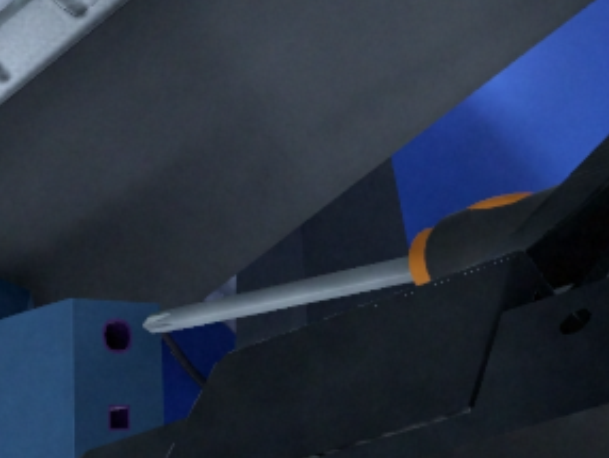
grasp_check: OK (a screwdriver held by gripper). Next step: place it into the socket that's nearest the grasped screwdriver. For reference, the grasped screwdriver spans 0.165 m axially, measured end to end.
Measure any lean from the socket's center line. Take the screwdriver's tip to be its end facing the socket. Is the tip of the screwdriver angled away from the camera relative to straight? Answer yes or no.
yes

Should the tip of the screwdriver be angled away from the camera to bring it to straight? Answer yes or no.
no

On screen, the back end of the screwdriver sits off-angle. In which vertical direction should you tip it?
Up

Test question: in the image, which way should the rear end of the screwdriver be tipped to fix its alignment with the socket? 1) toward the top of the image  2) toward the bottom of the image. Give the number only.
1
